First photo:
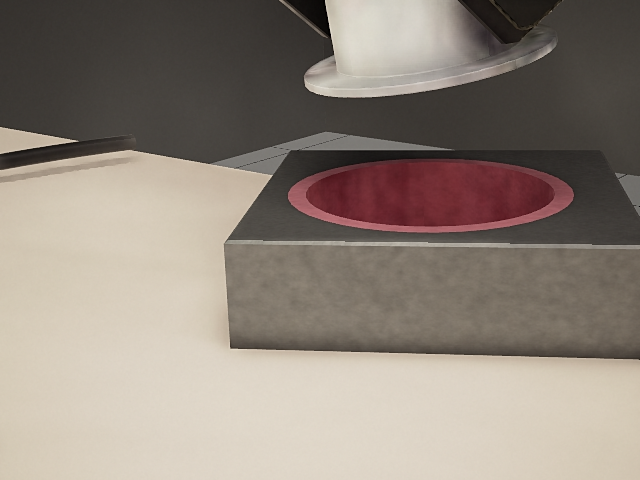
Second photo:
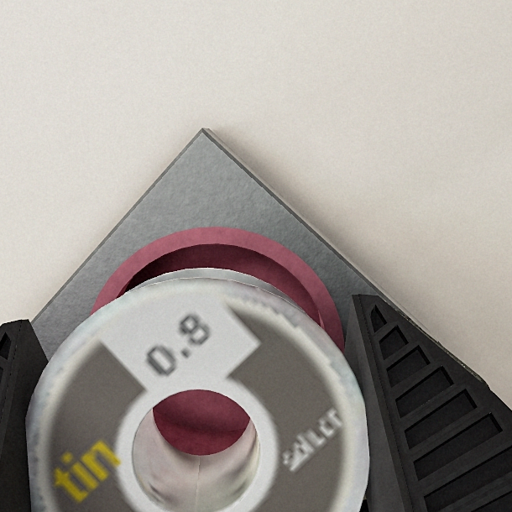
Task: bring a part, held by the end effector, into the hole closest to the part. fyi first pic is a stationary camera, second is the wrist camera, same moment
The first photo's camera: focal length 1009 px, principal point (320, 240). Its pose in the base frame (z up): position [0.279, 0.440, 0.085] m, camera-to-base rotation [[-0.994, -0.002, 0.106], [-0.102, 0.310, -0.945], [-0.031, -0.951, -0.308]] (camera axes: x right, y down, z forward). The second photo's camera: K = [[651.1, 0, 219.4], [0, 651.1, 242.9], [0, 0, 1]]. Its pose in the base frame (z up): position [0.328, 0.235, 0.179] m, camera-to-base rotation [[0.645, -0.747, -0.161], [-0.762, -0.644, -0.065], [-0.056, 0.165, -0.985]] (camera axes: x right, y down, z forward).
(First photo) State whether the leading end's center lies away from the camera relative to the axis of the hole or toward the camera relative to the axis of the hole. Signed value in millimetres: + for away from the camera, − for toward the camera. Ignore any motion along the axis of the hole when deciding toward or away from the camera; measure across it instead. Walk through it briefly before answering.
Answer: The first photo: leading end at (429, 64), hole at (428, 190)
The second photo: leading end at (202, 404), hole at (212, 356)
Let g be the gap along the axis, d the offset away from the first photo's camera, and s the offset to the right in the first photo
s ≈ 0.1 mm
In the first photo it looks 28.9 mm out along the axis: 0.96 g + 0.26 d = 28.9
In the second photo it looks -0.2 mm across the axis (right is positive): 0.87 d - 0.49 s = -0.2
Solving: g = 30.2 mm, d = -0.2 mm
Final answer: -0.2

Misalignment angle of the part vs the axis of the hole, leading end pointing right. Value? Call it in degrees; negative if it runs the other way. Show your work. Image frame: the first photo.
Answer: Leading end at (429, 64)
10 mm back along its center line: (422, 20)
If it were straight, that would be at (429, 19)
The difference has a component of 7.1 px left
At about 4.46 px/mm, that's 7.1 / 4.46 = 1.6 mm
Its rear end leans asin(1.6 / 10) = 9° that way, so its leading end points right
Final answer: 9

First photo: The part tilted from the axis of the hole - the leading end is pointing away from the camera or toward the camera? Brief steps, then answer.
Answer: If it were straight, the part would be seen about 82° from end-on
It's seen about 79° from end-on
Its rear end leans 82 - 79 = 3° toward the camera, so its leading end points away from the camera
Final answer: away

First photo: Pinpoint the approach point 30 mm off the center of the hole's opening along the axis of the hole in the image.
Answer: (429, 64)

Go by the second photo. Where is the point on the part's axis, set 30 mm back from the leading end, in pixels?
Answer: (199, 452)

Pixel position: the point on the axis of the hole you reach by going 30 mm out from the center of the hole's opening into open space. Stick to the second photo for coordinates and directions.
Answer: (203, 404)

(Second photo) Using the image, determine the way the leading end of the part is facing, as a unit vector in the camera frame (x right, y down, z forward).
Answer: [-0.01, -0.01, 1.00]

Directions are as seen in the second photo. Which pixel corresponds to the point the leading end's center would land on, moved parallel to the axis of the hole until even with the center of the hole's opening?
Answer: (212, 356)

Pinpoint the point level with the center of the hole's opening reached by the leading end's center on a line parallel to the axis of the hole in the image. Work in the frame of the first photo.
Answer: (429, 190)
